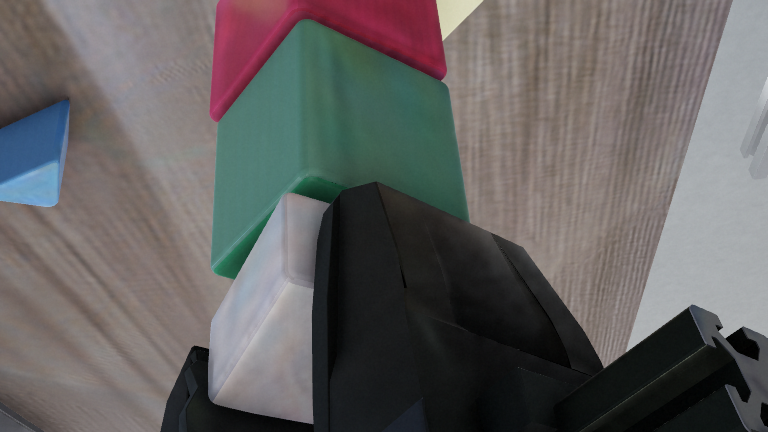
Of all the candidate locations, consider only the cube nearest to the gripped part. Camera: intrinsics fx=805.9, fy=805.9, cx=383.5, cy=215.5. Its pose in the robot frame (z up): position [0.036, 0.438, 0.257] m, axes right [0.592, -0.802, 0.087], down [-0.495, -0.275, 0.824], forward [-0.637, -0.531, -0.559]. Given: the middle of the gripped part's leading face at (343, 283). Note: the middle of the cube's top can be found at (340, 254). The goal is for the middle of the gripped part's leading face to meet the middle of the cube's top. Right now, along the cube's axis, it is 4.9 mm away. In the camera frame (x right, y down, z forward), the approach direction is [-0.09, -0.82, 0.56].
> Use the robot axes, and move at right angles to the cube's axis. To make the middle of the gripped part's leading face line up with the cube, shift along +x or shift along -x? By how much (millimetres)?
0 mm

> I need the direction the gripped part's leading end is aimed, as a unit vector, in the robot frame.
[-0.15, -0.10, -0.98]

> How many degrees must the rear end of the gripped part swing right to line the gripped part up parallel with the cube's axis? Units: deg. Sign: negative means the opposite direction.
0

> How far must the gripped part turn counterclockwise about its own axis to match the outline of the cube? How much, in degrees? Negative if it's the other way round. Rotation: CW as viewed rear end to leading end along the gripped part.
-8

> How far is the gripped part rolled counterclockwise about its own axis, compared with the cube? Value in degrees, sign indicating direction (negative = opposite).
8

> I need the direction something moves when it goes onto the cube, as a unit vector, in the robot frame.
[0.00, 0.00, -1.00]

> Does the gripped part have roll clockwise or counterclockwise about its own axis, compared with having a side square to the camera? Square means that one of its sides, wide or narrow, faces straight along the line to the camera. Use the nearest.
clockwise

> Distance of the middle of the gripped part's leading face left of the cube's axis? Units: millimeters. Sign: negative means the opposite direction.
0

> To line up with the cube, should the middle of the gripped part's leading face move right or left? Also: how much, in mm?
0 mm

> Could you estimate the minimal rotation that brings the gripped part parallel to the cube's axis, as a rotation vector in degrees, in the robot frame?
[6, -9, 0]

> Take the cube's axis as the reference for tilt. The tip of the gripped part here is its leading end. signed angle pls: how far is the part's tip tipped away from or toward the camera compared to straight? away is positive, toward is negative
+11°

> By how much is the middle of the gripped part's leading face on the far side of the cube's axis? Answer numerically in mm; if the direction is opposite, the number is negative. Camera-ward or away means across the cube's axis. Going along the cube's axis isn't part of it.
0
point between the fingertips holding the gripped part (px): (335, 307)
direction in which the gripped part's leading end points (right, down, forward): [-0.09, -0.71, 0.70]
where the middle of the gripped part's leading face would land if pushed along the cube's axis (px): (341, 254)
